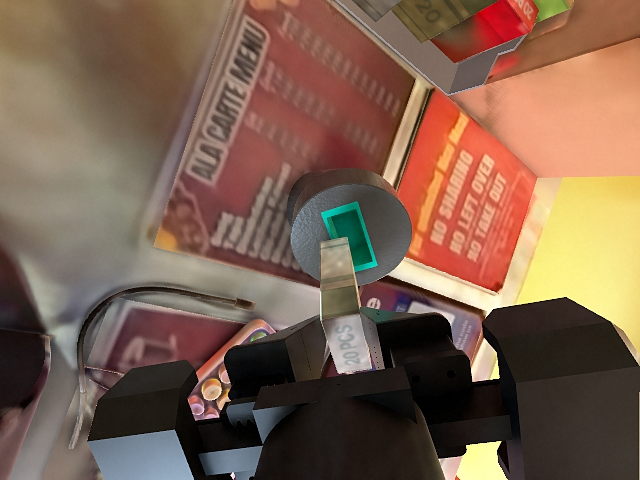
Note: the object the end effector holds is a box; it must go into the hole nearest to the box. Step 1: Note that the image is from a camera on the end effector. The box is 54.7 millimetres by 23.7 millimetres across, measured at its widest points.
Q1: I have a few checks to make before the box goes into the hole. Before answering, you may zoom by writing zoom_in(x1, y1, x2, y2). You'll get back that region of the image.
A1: zoom_in(210, 140, 430, 360)
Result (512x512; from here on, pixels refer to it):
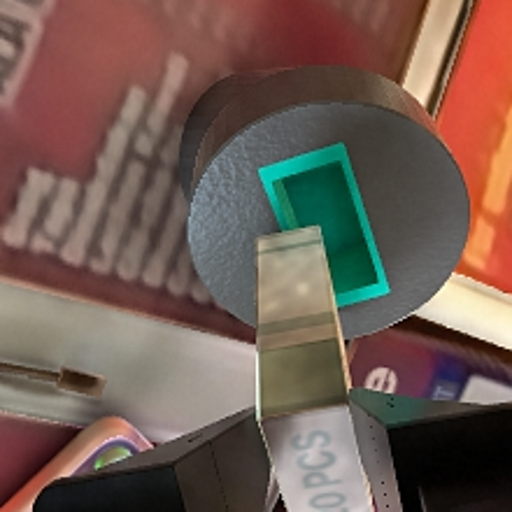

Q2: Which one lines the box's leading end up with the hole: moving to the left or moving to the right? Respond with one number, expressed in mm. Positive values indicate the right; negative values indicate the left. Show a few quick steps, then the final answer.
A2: Leading end at (301, 290), hole at (327, 234)
Gap along the axis ≈ 10.9 mm
Pushed straight in, it lands at (299, 273)
Its miss has a component of 33.1 px to the left
Scale that way ≈ 2.62 px/mm
Offset = 33.1 / 2.62 = 12.6 mm
Answer: +12.6

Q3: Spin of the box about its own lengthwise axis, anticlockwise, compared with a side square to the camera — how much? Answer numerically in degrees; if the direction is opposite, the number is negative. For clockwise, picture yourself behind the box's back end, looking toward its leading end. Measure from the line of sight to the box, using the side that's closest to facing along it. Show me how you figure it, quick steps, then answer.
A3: Across its leading end, its midline runs from (270, 296) to (332, 284)
Square to the camera, that would run from (269, 293) to (332, 287)
So it's rolled about 6° anticlockwise
Answer: +6

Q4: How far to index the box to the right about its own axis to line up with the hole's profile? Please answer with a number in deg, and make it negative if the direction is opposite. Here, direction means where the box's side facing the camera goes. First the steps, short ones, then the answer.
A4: Across its leading end, its midline runs from (270, 296) to (332, 284)
Matched to the hole, that would run from (271, 299) to (331, 281)
So it's rolled about 7° to the right
Answer: -7

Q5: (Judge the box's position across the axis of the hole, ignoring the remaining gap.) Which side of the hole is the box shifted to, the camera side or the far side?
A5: The far side, 16.3 mm.

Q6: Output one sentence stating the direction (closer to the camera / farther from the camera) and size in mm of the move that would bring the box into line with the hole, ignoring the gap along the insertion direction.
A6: Move it 16.3 mm closer to the camera.
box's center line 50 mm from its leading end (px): (311, 386)
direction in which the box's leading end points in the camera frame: [-0.01, -0.54, 0.84]
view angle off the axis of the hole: 33 deg
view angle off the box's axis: 38 deg
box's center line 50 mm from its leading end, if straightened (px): (310, 386)
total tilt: 0 deg
